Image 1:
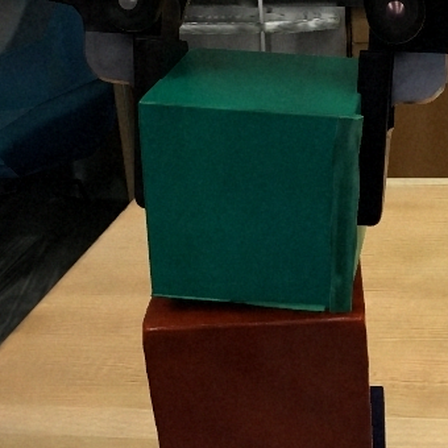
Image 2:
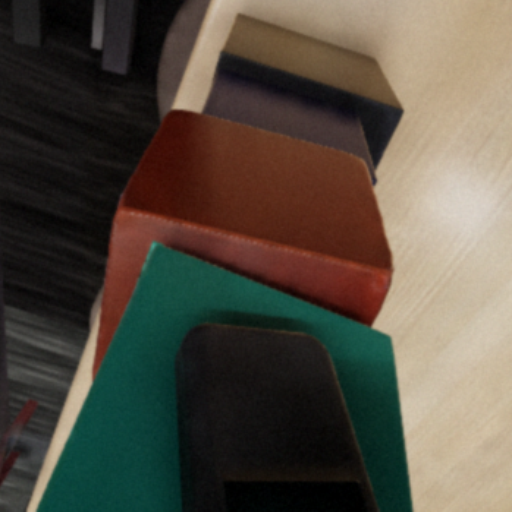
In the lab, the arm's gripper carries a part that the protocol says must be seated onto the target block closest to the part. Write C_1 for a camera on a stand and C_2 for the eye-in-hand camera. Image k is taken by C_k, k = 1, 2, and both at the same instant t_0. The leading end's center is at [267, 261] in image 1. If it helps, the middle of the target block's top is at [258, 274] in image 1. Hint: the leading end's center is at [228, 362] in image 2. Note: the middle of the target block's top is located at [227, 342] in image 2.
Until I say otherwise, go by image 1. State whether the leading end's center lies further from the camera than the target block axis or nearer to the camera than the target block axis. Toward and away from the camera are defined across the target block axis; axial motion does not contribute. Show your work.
Image 1: leading end at [267, 261], target block at [258, 274]
Image 2: leading end at [228, 362], target block at [227, 342]
Let g be the gap along the axis, d the offset away from image 1's camera, and s the offset to the right in image 1
s ≈ 2.5 mm
In image 1 it looks 2.9 mm out along the axis: 0.91 g + 0.4 d = 2.9
In image 2 it looks 0.7 mm across the axis (right is positive): 1.0 d - 0.04 s = 0.7
Solving: g = 2.8 mm, d = 0.8 mm
=> further
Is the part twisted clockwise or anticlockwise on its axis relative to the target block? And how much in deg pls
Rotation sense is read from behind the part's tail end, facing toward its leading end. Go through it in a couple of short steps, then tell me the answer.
Across its leading end, its midline runs from [175, 254] to [360, 268]
Matched to the target block, that would run from [173, 260] to [361, 263]
So it's rolled about 8° clockwise
=> 8° clockwise
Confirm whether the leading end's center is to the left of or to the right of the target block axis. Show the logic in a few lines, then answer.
Leading end at [267, 261], target block at [258, 274]
Gap along the axis ≈ 2.8 mm
Pushed straight on, it lands at [268, 272]
Its miss has a component of 10.4 px to the right
Scale that way ≈ 4.16 px/mm
Offset = 10.4 / 4.16 = 2.5 mm
=> right
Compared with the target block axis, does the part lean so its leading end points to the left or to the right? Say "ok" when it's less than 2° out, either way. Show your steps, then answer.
Leading end at [267, 261]
30 mm back along its center line: [265, 143]
If it were straight, that would be at [256, 141]
The difference has a component of 8.7 px to the right
At about 4.42 px/mm, that's 8.7 / 4.42 = 2.0 mm
Its tail end leans asin(2.0 / 30) = 4° that way, so its leading end points to the left
=> left
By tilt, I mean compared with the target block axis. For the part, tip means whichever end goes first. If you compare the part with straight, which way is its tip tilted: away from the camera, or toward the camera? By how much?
Away from the camera, 4 degrees
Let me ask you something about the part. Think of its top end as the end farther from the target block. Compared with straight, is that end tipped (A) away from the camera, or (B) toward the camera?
B
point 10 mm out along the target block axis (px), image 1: [254, 236]
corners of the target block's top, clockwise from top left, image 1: [168, 240], [359, 230], [366, 316], [136, 328]
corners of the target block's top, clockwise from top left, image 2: [111, 204], [402, 275], [312, 442], [87, 395]
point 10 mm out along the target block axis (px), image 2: [222, 383]
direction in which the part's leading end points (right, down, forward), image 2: [0.13, -0.58, 0.81]
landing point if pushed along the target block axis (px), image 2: [229, 351]
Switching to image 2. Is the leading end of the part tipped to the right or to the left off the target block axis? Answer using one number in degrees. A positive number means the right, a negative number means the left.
+4
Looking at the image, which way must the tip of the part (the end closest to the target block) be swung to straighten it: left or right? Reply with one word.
left
